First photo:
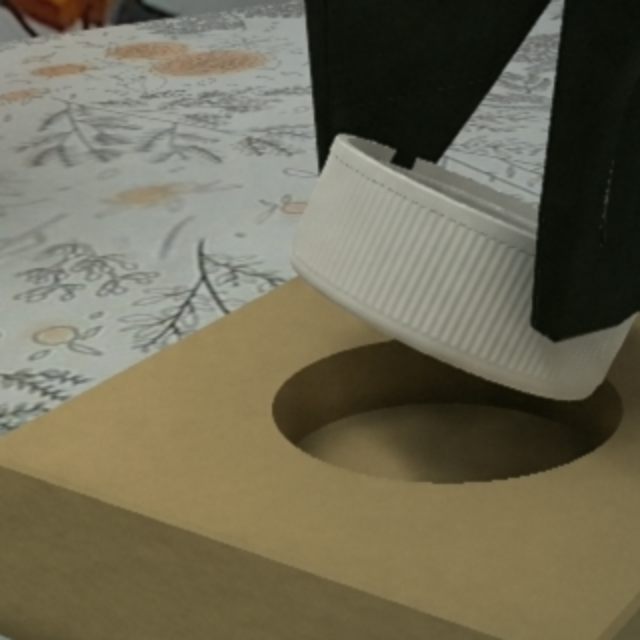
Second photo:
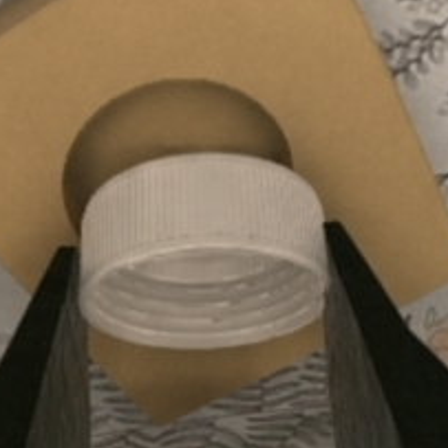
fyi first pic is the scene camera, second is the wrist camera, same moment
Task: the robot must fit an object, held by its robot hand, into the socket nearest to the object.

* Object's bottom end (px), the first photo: x=434, y=326
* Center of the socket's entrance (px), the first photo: x=442, y=402
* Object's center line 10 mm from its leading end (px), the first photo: x=470, y=251
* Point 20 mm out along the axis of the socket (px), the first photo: x=439, y=246
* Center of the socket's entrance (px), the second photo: x=179, y=186
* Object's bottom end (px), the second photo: x=202, y=215
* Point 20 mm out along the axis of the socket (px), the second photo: x=193, y=250
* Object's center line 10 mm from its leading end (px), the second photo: x=205, y=269
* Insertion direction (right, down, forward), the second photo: [-0.12, -0.59, 0.80]
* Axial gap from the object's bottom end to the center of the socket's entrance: 8.8 mm
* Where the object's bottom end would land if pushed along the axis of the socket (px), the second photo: x=195, y=189
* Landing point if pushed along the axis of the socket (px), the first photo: x=436, y=391

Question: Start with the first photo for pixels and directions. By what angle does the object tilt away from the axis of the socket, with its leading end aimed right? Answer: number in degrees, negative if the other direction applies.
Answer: -26

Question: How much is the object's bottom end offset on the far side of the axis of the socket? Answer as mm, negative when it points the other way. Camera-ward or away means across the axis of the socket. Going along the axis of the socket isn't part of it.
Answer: 2.9

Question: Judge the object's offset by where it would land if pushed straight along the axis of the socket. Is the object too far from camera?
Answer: Yes

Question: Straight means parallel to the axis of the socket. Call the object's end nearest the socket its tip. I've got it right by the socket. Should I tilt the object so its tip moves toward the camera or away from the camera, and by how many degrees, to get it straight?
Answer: Tip away from the camera, 11°
